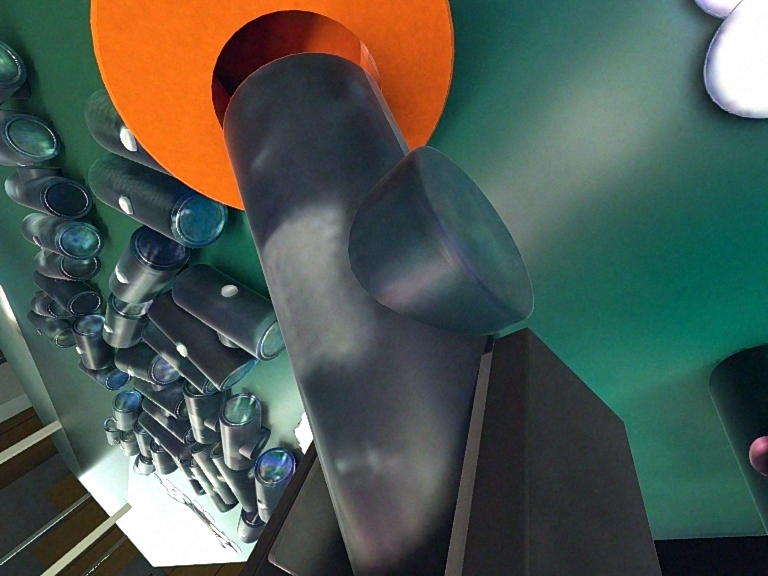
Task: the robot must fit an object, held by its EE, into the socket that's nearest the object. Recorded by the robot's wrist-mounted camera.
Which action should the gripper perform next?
Swing the object's tail end 5 deg to the left and 9 deg nearer to the camera, pivoting on its leading end. Shift the object 2.7 mm further from the camera. Then guide it straight in.

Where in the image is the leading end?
[308, 129]

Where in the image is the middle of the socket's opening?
[303, 109]

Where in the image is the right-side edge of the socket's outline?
[382, 92]

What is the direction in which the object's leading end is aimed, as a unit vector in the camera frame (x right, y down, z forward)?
[-0.36, -0.89, 0.27]

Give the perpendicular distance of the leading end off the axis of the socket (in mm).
2.7
